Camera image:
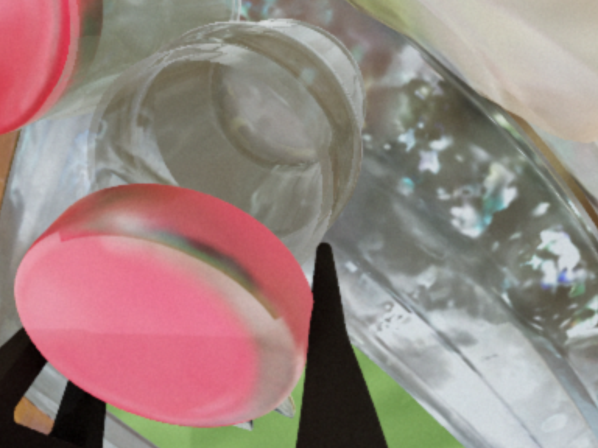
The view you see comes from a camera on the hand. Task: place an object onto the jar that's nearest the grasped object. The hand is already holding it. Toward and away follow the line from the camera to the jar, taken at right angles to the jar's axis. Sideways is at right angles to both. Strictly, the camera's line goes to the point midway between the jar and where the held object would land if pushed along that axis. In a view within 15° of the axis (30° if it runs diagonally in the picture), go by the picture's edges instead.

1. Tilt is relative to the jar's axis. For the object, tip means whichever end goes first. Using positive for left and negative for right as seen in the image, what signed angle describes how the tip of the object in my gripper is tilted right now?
8°

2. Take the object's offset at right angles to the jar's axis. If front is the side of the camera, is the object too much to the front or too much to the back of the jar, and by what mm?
Too much to the back, 24.2 mm.

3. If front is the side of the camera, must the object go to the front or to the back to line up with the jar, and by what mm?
To the front, 24.2 mm.

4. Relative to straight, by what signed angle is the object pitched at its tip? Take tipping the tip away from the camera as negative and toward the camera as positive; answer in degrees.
+3°

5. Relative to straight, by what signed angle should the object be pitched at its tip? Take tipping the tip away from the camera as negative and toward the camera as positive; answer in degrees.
-3°
